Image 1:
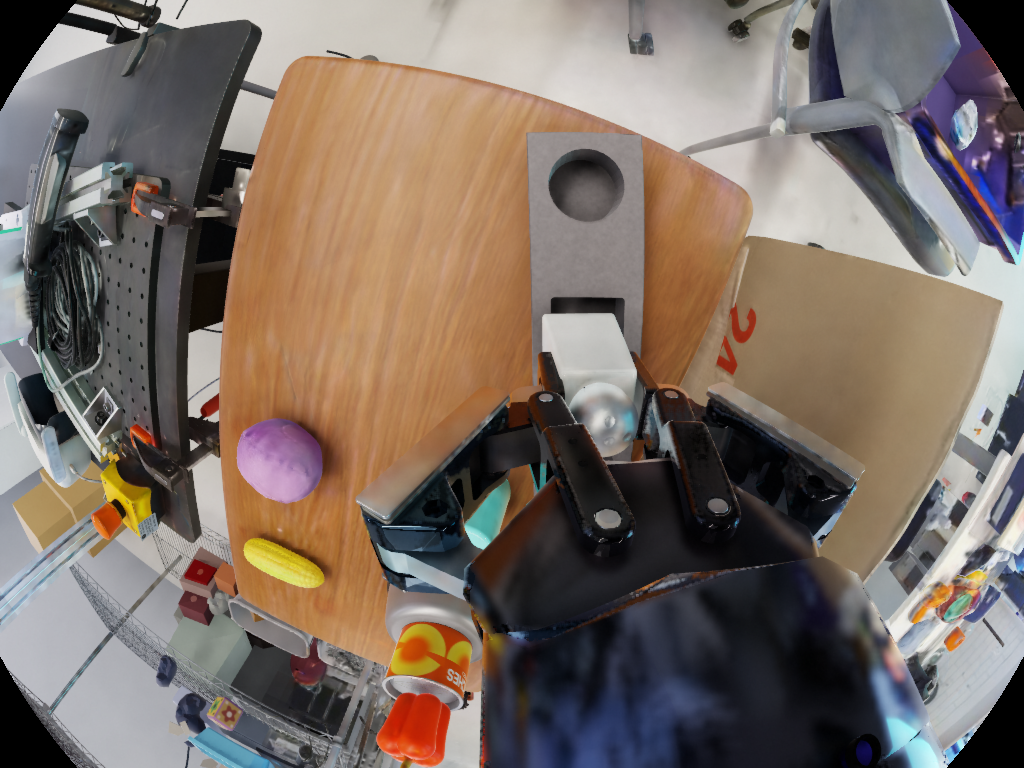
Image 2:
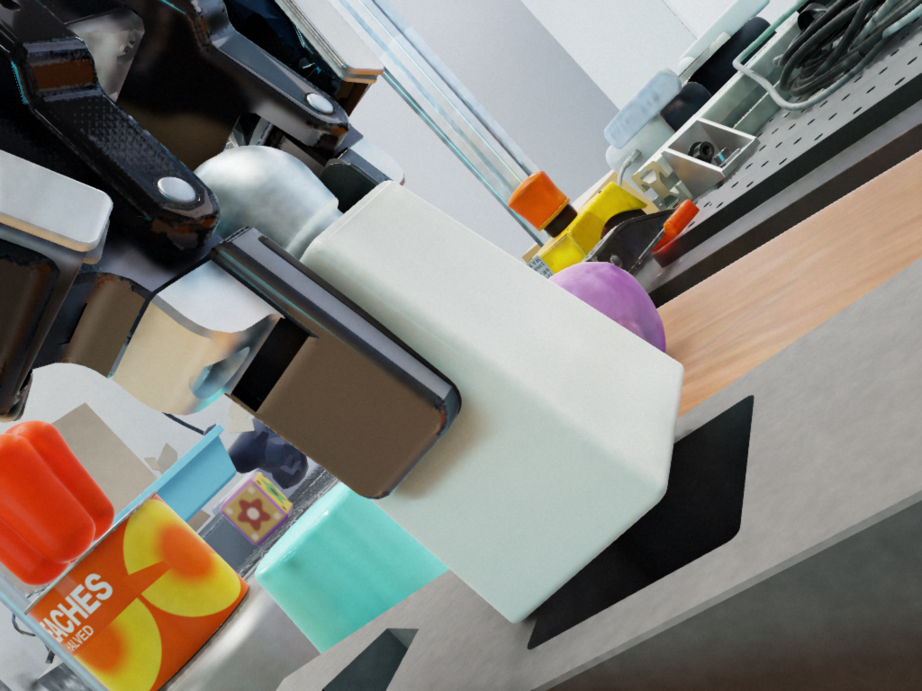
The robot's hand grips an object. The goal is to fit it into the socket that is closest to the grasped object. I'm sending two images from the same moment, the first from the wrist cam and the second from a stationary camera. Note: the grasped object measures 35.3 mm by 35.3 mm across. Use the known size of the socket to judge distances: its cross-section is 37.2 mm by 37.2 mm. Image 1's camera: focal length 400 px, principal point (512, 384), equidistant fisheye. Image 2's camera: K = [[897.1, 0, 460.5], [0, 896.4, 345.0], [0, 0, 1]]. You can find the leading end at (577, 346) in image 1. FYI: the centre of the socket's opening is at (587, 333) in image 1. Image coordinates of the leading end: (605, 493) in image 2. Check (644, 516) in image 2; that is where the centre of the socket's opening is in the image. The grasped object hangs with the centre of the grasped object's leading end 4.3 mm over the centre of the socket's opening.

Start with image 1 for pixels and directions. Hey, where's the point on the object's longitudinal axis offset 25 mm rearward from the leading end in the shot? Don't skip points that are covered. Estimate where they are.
(585, 368)

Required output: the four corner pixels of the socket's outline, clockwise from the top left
(550, 297), (624, 297), (621, 368), (551, 369)

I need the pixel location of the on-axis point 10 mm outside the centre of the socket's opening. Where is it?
(589, 338)

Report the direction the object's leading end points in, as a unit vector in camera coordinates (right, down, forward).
[0.01, -0.48, 0.88]

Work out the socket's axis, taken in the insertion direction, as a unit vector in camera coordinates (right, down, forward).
[0.08, -0.33, 0.94]

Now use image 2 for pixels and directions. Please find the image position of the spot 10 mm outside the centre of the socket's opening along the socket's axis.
(599, 468)

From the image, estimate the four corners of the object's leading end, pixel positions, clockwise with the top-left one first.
(559, 490), (688, 365), (670, 496), (514, 631)

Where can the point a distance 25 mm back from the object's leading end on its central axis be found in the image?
(476, 397)

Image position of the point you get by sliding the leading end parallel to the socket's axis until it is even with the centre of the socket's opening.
(623, 512)

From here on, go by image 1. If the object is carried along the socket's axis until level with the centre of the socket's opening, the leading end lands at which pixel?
(576, 344)

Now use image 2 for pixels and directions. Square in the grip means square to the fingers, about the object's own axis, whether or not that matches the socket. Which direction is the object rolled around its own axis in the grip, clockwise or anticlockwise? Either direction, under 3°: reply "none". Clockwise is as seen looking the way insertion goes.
none

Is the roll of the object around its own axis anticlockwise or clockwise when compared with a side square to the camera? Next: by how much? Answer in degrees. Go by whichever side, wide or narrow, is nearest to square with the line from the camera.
34° clockwise

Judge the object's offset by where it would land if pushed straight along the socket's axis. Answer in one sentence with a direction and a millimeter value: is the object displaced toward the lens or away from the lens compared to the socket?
It is displaced 7 mm away from the lens.

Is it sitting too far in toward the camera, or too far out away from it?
Too far out away from it

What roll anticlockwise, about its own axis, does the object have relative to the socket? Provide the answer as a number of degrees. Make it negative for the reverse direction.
0

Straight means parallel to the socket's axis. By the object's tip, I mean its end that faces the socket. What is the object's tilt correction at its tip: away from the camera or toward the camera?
The tip needs 2° away from the camera.

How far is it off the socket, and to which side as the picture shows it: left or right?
2 mm to the left

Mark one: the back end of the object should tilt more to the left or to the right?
right

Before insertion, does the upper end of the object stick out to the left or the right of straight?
left
